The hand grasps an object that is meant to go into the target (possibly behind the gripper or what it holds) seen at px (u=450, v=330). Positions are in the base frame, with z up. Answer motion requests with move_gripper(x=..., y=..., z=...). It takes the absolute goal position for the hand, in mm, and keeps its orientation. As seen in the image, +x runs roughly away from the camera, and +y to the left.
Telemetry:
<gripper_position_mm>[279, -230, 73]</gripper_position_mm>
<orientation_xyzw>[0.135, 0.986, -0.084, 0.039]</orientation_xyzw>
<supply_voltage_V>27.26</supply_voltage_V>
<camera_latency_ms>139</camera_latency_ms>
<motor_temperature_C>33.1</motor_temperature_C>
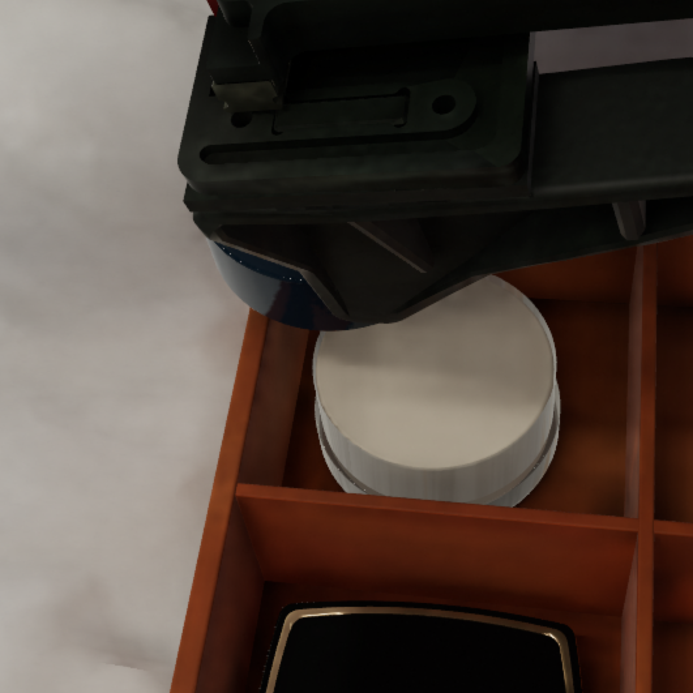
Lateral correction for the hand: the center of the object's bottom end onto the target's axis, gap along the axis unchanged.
move_gripper(x=253, y=-250, z=73)

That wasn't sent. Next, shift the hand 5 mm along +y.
move_gripper(x=279, y=-225, z=73)
